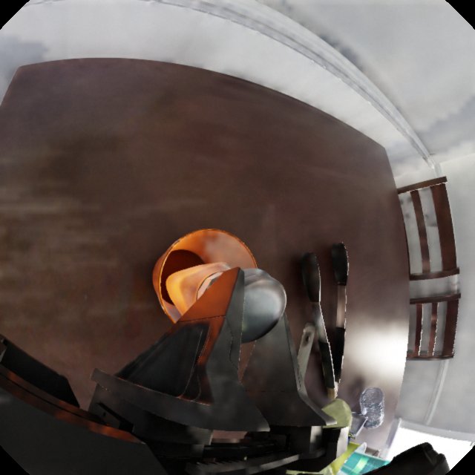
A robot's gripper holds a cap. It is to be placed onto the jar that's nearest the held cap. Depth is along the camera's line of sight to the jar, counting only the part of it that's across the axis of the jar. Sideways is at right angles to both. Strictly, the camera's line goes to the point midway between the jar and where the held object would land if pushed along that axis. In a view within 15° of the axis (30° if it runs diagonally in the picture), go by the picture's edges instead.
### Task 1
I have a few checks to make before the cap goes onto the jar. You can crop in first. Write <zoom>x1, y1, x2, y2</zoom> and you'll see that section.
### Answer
<zoom>170, 230, 300, 360</zoom>
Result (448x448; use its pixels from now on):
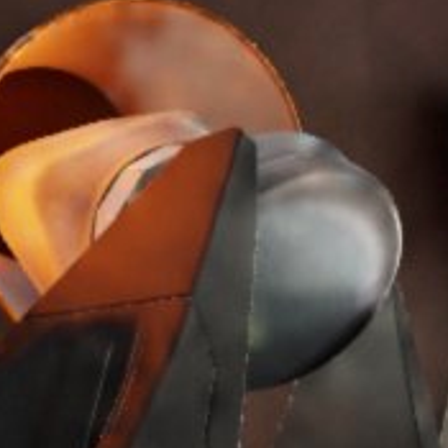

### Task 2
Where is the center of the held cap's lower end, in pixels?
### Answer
[255, 247]

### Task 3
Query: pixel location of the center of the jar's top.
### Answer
[206, 247]

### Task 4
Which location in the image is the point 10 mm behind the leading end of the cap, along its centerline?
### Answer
[286, 279]

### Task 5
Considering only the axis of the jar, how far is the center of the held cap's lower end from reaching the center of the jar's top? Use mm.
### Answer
10 mm

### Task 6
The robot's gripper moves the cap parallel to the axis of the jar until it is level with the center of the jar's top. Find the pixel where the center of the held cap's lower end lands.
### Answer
[224, 240]

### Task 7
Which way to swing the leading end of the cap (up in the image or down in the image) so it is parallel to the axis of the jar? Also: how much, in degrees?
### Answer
down, 22°

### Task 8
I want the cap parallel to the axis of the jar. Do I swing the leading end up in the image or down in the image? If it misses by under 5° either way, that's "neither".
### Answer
down

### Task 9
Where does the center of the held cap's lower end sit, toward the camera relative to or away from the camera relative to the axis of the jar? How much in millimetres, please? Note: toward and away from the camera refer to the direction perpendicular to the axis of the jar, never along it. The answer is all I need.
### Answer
away, 3 mm

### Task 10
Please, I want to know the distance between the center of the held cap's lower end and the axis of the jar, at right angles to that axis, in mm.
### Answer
4 mm
